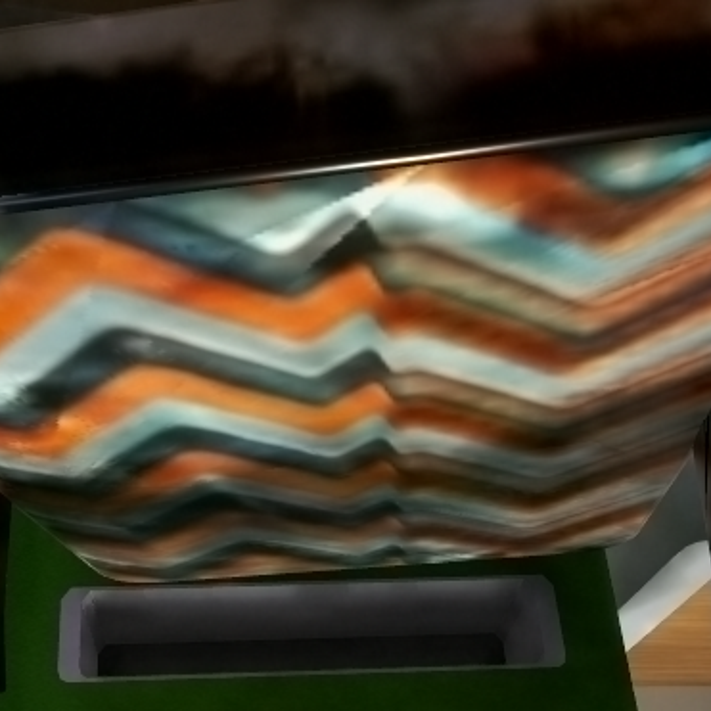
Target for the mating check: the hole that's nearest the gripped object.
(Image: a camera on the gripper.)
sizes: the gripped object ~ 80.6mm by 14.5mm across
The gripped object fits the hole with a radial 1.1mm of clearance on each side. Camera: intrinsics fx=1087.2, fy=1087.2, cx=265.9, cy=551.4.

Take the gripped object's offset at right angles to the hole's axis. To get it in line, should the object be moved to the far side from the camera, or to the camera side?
To the camera side, 5.4 mm.
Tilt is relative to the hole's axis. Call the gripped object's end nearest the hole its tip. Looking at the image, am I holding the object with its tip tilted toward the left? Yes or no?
No
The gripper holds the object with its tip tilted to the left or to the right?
The tip is tilted to the right.
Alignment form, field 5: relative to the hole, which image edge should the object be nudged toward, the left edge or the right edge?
Left edge
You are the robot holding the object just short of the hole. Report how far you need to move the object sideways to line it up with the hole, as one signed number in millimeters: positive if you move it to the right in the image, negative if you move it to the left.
-4.8 mm
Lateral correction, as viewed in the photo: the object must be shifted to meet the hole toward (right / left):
Left
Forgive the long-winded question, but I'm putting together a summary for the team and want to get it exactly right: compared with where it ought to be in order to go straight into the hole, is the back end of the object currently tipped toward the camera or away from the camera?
Toward
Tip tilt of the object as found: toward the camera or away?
As found, the tip is tilted 14° away from the camera.
